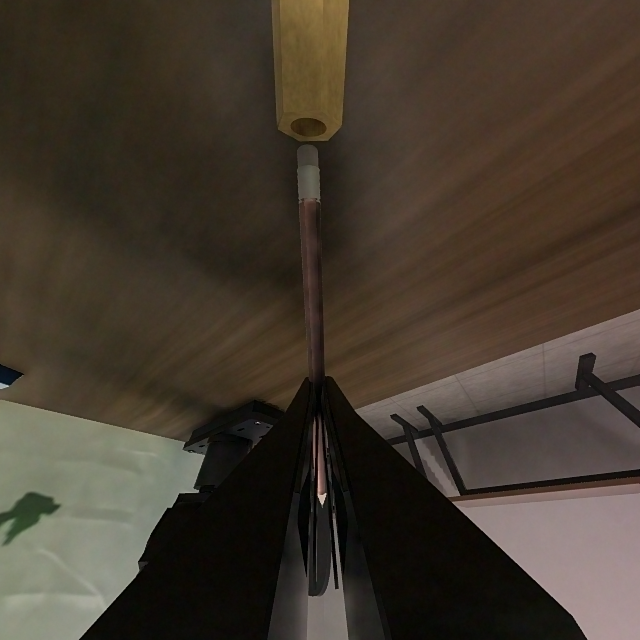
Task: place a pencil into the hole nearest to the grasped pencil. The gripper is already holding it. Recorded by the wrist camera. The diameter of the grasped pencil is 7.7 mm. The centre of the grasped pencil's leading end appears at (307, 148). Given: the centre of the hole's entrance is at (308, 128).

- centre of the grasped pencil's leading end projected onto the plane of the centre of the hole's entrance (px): (307, 132)
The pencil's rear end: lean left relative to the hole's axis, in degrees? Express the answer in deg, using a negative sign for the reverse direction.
-3
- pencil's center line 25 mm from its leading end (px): (310, 231)
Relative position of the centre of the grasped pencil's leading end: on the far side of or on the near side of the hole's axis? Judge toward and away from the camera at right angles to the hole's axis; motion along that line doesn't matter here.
far side
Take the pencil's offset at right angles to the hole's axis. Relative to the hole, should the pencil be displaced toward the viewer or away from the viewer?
Toward the viewer
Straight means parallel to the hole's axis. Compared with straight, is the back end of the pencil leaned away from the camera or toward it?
Toward the camera
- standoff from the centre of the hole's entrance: 4 mm
